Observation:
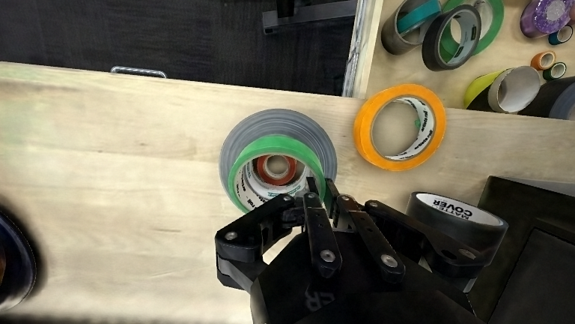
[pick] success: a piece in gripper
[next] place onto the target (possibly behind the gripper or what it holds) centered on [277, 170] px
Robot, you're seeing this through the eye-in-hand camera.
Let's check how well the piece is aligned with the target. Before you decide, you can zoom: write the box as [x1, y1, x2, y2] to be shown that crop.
[160, 10, 400, 250]
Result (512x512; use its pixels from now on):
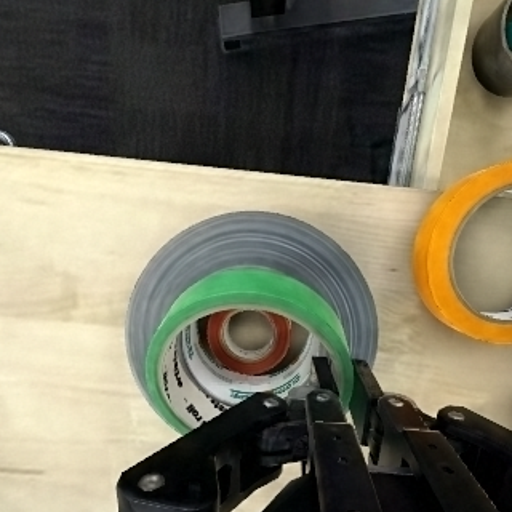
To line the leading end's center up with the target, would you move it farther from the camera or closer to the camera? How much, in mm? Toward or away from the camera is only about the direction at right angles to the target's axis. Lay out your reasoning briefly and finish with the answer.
Leading end at (253, 353), target at (251, 343)
Gap along the axis ≈ 19.4 mm
Pushed straight on, it lands at (255, 342)
Its miss has a component of 1.2 px closer to the camera
Scale that way ≈ 1.75 px/mm
Offset = 1.2 / 1.75 = 0.7 mm
Answer: 0.7 mm farther
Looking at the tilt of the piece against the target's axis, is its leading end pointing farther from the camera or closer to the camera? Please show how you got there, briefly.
Leading end at (253, 353)
20 mm back along its center line: (249, 378)
If it were straight, that would be at (250, 367)
The difference has a component of 12.4 px farther from the camera
At about 2.11 px/mm, that's 12.4 / 2.11 = 5.9 mm
Its back end leans asin(5.9 / 20) = 17° that way, so its leading end points closer to the camera
Answer: Closer
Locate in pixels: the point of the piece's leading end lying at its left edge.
(161, 336)
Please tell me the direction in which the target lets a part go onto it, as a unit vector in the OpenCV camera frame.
[0.01, -0.23, 0.97]
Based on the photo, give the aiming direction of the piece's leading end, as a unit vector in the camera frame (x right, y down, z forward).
[0.04, -0.50, 0.87]
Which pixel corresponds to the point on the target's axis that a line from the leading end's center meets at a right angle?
(249, 354)
